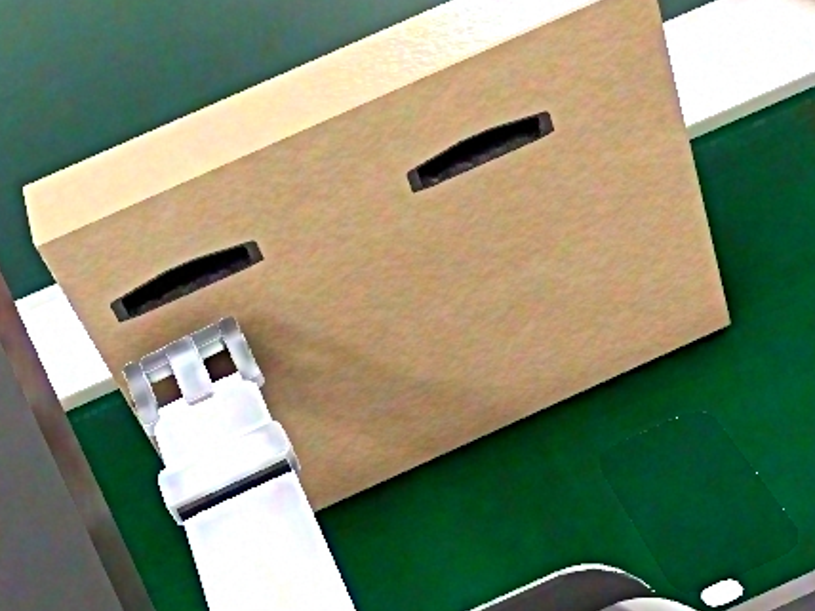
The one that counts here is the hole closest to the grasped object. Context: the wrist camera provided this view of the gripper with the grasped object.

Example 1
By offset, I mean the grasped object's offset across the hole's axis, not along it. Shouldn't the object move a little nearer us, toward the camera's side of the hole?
Yes
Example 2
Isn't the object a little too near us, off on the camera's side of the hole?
No
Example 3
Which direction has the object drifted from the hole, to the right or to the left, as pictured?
It has drifted to the left.
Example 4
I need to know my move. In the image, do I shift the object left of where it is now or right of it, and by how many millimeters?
Right of it, 4 mm
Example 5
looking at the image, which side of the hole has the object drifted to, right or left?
left
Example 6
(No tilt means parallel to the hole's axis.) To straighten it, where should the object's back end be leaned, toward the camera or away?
It should be leaned toward the camera.
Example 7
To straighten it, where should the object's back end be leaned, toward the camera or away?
It should be leaned toward the camera.
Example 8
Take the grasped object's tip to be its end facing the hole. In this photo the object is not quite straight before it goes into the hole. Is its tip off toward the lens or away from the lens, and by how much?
Toward the lens, 3.7°
